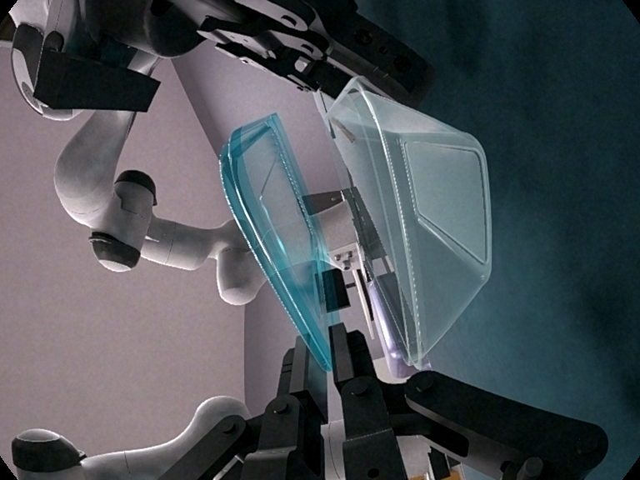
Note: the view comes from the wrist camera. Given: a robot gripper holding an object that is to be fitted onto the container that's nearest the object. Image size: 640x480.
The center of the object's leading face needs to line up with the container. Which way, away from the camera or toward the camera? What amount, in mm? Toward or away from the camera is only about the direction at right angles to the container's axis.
Unclear from this view: probably between 18 mm toward and 4 mm away. A closer look or another angle would help.

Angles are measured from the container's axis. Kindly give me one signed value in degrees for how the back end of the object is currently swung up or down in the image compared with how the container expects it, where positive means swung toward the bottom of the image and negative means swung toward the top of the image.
+2°

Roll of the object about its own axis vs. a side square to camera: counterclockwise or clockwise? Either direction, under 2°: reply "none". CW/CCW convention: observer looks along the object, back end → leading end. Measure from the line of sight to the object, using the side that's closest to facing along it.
clockwise

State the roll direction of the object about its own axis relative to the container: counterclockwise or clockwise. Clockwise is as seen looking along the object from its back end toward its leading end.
clockwise

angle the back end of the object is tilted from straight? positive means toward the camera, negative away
-2°

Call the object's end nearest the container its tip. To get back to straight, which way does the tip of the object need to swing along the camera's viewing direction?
Away from the camera

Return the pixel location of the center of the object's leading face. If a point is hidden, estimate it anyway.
(306, 220)

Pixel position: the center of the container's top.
(358, 211)

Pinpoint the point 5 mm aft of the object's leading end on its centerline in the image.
(297, 223)

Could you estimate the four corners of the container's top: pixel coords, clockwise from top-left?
(350, 77), (413, 383), (358, 249), (322, 118)

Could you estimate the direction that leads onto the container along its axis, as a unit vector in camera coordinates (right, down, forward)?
[0.96, -0.28, -0.07]

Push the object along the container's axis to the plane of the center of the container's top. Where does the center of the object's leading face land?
(355, 206)

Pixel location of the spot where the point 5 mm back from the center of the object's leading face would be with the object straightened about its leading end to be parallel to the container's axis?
(297, 223)

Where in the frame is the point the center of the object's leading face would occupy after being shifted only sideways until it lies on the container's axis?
(307, 226)
